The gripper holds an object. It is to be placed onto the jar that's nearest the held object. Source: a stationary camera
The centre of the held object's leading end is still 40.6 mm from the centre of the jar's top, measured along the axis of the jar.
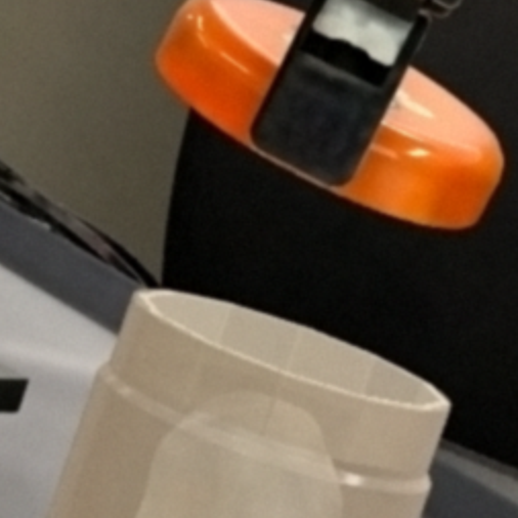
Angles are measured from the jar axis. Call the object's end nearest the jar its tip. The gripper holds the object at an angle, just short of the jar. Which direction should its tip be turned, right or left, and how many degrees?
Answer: Right, 8 degrees
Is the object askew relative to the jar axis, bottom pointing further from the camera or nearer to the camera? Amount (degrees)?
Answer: Further, 7°
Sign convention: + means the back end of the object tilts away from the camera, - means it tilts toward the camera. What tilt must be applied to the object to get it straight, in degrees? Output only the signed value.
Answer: +7
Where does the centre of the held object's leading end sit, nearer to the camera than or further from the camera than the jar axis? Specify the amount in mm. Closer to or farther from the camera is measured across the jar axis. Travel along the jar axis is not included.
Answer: Unclear from this view: somewhere between 2.0 mm nearer and 10.0 mm further. A closer look or another angle would help.
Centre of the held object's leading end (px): (317, 137)
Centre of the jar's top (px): (294, 348)
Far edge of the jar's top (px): (301, 325)
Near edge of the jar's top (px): (286, 373)
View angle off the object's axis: 77°
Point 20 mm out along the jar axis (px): (327, 254)
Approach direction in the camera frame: [-0.33, 0.93, 0.14]
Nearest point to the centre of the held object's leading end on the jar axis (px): (362, 156)
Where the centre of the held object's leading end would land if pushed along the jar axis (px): (250, 327)
